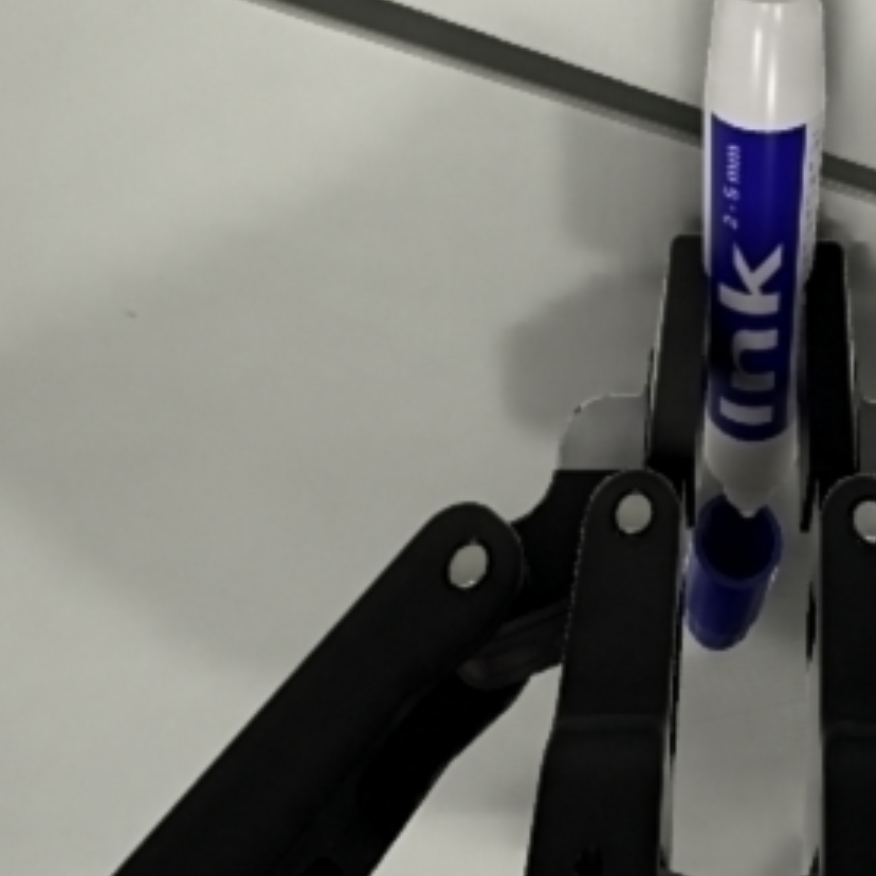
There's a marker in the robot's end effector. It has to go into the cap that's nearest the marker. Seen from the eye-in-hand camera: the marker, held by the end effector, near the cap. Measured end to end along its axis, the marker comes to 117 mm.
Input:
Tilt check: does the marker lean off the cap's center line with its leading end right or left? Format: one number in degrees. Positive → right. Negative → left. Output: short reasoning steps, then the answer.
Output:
Leading end at x=748, y=506
50 mm back along its center line: x=756, y=326
If it were straight, that would be at x=798, y=327
The difference has a component of 40.7 px left
At about 5.89 px/mm, that's 40.7 / 5.89 = 6.9 mm
Its back end leans asin(6.9 / 50) = 8° that way, so its leading end points right
=> 8
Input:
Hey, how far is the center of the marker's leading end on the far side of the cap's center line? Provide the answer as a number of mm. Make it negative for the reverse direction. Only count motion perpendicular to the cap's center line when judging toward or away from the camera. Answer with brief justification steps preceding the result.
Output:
Leading end at x=748, y=506, cap at x=737, y=537
Gap along the axis ≈ 10.5 mm
Pushed straight in, it lands at x=739, y=538
Its miss has a component of 0.0 px to the near side
Scale that way ≈ 5.15 px/mm
Offset = 0.0 / 5.15 = 0.0 mm
=> 0.0
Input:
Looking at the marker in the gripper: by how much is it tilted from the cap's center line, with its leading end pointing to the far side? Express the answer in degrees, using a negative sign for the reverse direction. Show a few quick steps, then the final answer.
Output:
Leading end at x=748, y=506
50 mm back along its center line: x=756, y=326
If it were straight, that would be at x=798, y=327
The difference has a component of 10.4 px to the near side
At about 4.72 px/mm, that's 10.4 / 4.72 = 2.2 mm
Its back end leans asin(2.2 / 50) = 3° that way, so its leading end points to the far side
=> 3
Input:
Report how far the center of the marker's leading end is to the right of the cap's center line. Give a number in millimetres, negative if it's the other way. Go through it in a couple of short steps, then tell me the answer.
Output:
Leading end at x=748, y=506, cap at x=737, y=537
Gap along the axis ≈ 10.5 mm
Pushed straight in, it lands at x=739, y=538
Its miss has a component of 1.4 px right
Scale that way ≈ 5.04 px/mm
Offset = 1.4 / 5.04 = 0.3 mm
=> 0.3
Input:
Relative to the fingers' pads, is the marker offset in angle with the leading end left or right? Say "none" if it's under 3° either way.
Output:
none
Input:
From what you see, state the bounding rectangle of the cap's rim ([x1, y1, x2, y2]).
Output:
[701, 499, 774, 578]
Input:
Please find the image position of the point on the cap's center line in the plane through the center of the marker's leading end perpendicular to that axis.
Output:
x=746, y=505
